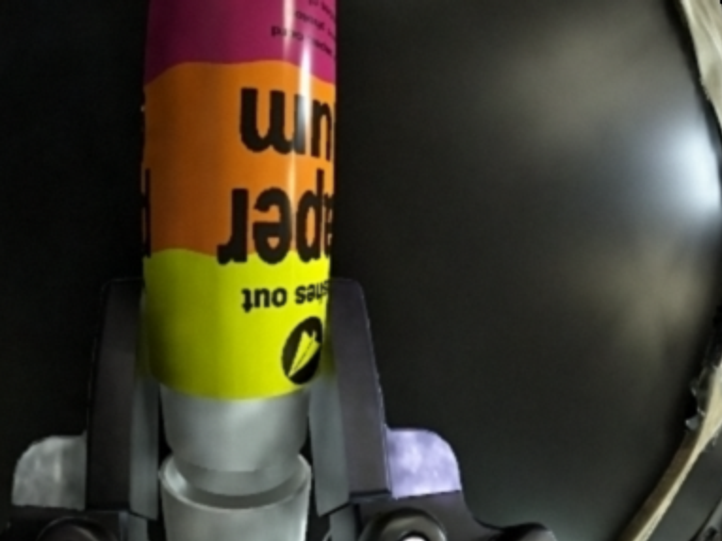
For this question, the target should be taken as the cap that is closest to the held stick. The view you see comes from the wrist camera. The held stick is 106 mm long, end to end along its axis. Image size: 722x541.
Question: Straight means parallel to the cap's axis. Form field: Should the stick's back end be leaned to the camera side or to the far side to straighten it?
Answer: The back end should be leaned 6° to the far side.

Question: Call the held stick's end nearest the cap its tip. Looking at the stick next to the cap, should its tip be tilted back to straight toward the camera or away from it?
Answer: Its tip should be tilted back toward the camera.
